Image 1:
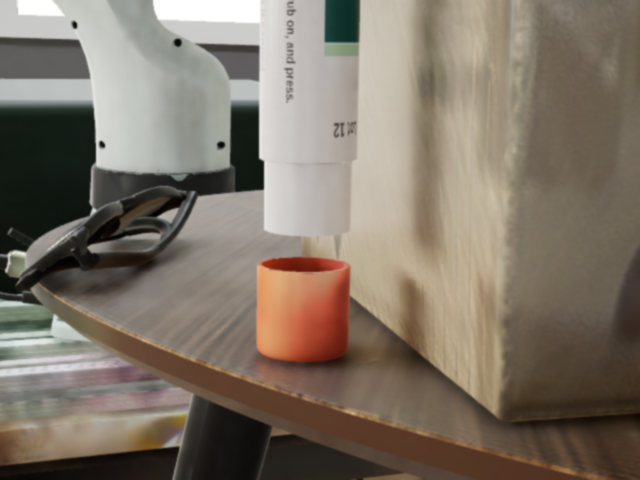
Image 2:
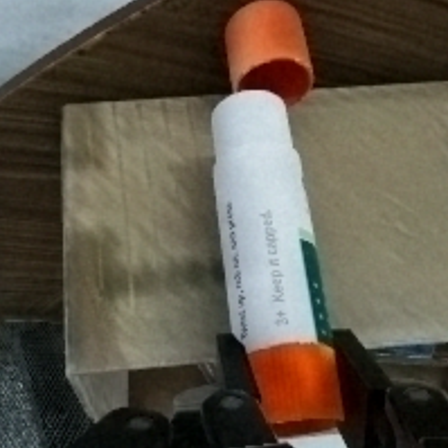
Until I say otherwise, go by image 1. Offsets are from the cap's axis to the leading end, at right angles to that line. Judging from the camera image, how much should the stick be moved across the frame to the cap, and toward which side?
0.8 mm toward the left

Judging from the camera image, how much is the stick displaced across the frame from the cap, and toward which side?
0.8 mm toward the right

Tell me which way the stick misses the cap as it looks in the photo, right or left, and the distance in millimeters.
Right, 0.8 millimeters

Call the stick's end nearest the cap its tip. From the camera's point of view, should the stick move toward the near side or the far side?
Toward the far side.

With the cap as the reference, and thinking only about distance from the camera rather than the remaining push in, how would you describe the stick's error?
Closer to the camera than the target

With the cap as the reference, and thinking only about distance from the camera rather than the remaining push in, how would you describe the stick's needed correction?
Further from the camera
